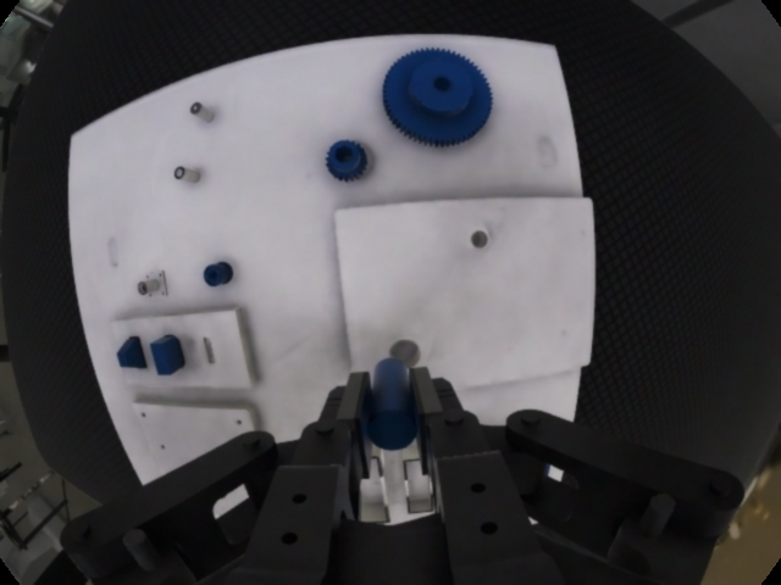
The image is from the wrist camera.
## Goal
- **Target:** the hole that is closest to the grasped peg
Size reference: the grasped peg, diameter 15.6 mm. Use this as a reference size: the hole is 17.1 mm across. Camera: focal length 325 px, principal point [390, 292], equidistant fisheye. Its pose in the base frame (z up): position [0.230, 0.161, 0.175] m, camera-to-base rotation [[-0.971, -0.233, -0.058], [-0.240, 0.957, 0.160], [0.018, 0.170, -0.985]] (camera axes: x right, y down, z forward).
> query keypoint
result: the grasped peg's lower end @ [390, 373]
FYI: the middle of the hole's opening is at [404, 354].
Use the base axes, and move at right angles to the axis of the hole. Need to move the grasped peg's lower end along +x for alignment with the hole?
No
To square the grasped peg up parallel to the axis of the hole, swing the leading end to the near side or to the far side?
Near side
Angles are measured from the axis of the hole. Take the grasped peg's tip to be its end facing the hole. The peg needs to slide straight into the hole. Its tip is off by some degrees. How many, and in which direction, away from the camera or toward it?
2 degrees, away from the camera.
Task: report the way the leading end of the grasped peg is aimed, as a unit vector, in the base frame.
[-0.02, 0.03, -1.00]
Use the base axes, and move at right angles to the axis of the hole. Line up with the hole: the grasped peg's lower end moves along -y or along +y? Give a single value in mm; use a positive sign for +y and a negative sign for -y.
1
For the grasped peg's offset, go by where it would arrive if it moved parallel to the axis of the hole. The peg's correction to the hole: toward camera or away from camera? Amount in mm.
Away from camera, 4 mm.
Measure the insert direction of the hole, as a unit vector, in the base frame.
[0.00, 0.00, -1.00]
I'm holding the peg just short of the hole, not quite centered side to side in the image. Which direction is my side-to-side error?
Leftward.
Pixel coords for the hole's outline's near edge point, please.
[403, 339]
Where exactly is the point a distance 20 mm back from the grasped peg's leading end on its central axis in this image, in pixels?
[391, 392]
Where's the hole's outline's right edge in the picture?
[420, 352]
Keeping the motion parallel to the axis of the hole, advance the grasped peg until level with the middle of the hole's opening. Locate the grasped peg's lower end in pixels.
[389, 349]
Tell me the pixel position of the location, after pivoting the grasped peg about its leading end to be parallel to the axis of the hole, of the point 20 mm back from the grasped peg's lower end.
[391, 394]
